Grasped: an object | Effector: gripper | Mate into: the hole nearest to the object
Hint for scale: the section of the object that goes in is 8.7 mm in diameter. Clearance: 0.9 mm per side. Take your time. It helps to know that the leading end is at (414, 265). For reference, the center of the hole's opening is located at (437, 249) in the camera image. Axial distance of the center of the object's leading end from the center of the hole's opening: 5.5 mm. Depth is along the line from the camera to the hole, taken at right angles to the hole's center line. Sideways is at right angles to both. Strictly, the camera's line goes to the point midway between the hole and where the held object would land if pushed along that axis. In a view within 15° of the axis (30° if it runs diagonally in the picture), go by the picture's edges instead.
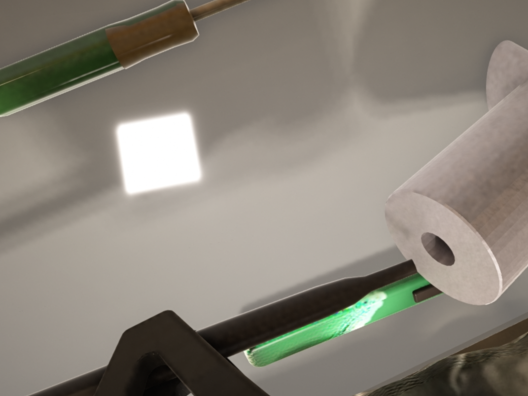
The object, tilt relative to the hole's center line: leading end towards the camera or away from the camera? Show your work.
If it were straight, the object would be seen about 64° from end-on
It's seen about 82° from end-on
Its rear end leans 82 - 64 = 18° away from the camera, so its leading end points towards the camera
Answer: towards
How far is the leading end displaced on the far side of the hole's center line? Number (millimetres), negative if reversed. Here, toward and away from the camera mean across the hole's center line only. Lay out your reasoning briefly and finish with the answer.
Leading end at (414, 265), hole at (437, 249)
Gap along the axis ≈ 5.5 mm
Pushed straight in, it lands at (428, 253)
Its miss has a component of 9.4 px away from the camera
Scale that way ≈ 1.81 px/mm
Offset = 9.4 / 1.81 = 5.2 mm
Answer: 5.2
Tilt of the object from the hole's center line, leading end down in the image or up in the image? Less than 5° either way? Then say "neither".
down
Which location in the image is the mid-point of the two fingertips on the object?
(162, 333)
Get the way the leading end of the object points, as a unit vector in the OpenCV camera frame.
[0.93, -0.36, -0.01]
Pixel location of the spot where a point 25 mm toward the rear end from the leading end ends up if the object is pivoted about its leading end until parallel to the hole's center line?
(346, 329)
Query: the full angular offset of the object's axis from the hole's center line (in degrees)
27
